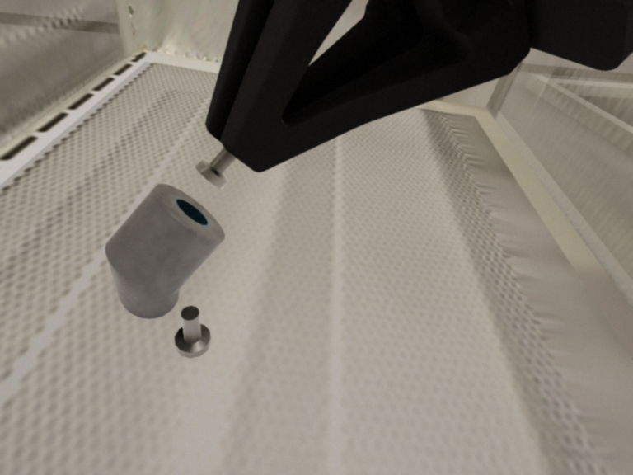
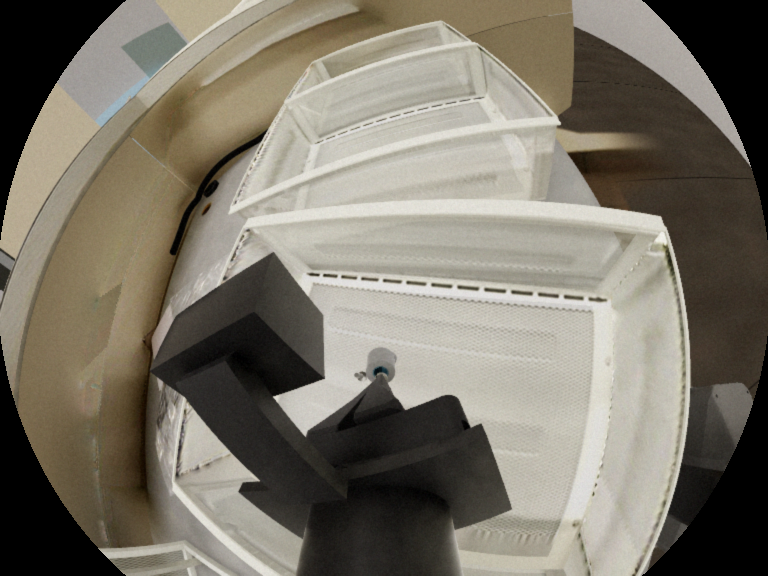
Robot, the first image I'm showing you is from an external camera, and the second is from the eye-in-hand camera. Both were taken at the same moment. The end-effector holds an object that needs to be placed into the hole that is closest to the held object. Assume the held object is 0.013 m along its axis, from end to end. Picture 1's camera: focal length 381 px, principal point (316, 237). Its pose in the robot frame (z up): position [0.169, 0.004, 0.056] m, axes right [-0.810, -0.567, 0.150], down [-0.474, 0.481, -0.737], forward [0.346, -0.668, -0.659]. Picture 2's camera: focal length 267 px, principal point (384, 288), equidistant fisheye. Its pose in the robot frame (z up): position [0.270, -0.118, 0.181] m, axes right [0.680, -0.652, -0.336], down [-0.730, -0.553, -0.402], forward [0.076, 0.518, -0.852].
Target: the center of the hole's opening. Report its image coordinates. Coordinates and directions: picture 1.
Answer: (192, 212)

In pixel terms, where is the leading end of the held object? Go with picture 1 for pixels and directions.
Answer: (209, 177)

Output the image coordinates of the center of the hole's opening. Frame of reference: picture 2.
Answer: (380, 372)

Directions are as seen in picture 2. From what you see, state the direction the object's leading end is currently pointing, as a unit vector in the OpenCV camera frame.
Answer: [0.00, -0.25, 0.97]

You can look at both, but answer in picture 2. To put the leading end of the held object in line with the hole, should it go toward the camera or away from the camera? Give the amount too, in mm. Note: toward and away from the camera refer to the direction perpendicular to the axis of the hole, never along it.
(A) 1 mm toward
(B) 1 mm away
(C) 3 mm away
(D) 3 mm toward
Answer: C

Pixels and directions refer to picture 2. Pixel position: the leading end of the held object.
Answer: (381, 377)

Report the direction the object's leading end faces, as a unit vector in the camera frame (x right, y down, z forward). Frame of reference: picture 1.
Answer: [-0.68, 0.72, 0.14]

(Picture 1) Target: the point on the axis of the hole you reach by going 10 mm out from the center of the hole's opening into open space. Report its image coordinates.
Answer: (216, 185)

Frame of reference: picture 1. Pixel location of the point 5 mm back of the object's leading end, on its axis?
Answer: (221, 163)

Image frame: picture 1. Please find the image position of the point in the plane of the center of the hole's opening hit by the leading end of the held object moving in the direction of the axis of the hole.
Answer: (184, 205)

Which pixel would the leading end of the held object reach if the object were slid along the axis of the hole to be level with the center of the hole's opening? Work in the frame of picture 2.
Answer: (381, 370)

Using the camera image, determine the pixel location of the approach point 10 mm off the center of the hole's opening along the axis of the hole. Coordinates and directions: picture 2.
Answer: (380, 380)
